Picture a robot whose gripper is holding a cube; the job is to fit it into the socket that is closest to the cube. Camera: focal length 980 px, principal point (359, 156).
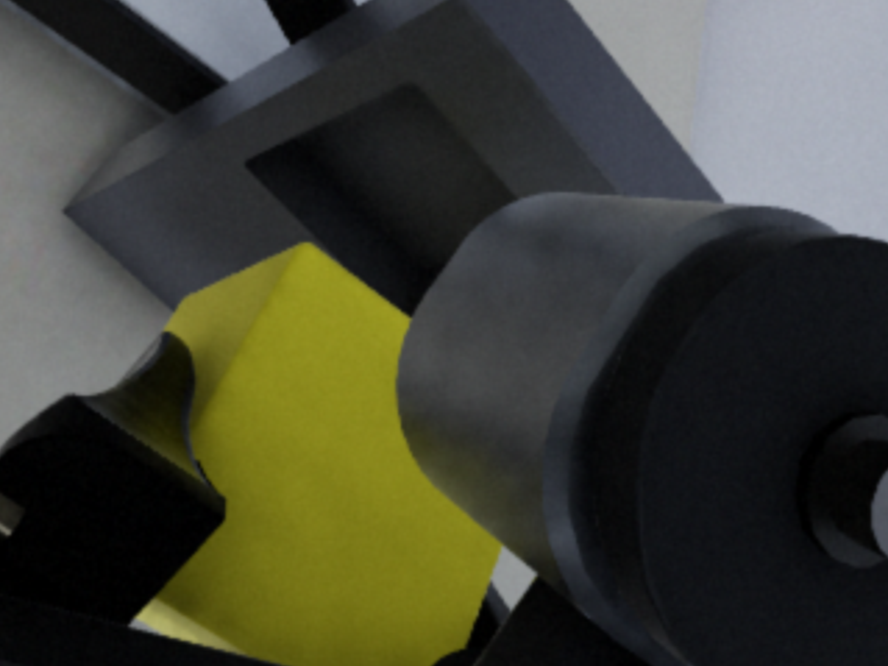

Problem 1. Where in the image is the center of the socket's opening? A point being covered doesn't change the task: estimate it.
(404, 216)
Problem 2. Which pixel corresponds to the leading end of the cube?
(353, 352)
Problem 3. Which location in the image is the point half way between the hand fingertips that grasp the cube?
(289, 471)
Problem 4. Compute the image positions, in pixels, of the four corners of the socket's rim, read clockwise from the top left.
(241, 162), (412, 79), (585, 276), (398, 320)
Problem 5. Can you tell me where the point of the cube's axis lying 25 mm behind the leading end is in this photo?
(298, 461)
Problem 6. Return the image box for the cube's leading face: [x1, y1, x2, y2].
[185, 235, 552, 436]
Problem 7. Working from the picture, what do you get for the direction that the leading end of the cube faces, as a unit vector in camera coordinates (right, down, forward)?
[0.43, -0.75, 0.51]
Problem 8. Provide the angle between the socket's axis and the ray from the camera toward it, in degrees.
53
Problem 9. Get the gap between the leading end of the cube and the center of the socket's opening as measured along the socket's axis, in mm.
40.9
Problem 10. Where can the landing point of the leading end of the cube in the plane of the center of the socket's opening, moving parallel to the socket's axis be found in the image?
(423, 213)
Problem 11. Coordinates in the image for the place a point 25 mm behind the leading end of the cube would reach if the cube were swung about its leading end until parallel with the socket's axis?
(300, 455)
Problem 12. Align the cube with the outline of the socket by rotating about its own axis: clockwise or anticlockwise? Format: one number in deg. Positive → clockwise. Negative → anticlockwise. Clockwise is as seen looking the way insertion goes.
+8
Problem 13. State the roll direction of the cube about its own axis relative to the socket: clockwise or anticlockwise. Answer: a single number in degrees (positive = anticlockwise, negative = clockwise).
+8
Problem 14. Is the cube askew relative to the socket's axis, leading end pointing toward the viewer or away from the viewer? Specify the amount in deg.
8° toward
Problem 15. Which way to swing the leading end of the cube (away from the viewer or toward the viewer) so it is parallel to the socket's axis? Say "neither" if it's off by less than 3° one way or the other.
Away
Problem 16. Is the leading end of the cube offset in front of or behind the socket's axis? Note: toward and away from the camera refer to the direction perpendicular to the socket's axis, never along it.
In front
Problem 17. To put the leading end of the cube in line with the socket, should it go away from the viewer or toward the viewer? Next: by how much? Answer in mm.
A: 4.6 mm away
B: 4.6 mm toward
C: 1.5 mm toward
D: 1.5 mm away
A
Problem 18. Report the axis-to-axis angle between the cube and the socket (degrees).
8
